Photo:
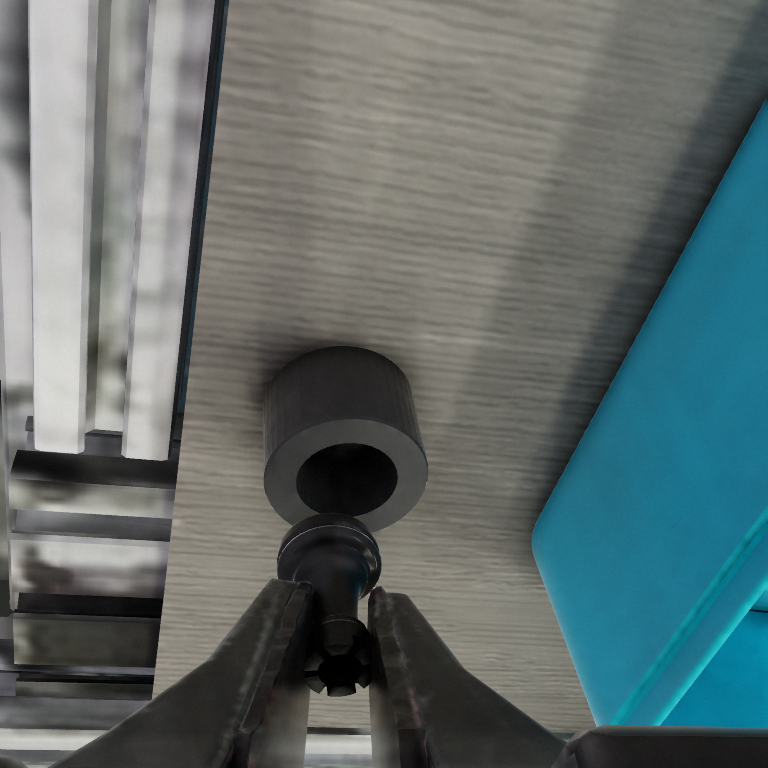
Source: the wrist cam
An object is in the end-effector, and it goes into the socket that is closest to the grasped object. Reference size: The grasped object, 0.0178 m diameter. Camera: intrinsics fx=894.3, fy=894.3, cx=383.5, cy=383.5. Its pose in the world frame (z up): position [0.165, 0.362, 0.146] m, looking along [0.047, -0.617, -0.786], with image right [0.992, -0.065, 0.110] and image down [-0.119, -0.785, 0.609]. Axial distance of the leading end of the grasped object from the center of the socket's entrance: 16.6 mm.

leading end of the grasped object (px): (327, 550)
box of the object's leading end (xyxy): [277, 510, 377, 588]
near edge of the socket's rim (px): (343, 443)
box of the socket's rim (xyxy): [295, 443, 397, 517]
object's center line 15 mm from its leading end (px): (334, 612)
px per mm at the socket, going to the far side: 3.8
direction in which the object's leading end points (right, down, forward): [-0.12, -0.49, 0.86]
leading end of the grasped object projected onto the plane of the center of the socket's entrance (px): (322, 484)

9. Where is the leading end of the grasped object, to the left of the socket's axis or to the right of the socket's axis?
left

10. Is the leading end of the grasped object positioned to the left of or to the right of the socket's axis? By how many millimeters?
5 mm left

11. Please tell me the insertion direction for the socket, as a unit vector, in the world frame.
[0.00, 0.00, -1.00]

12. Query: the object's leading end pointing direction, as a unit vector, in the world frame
[-0.02, -0.14, -0.99]

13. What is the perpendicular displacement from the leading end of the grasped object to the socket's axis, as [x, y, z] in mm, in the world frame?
[4.7, -0.1, 0.0]

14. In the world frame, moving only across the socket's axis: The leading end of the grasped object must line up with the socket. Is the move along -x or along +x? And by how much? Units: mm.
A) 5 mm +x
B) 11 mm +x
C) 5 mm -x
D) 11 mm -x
A

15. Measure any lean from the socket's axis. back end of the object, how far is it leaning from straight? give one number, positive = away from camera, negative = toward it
-8°
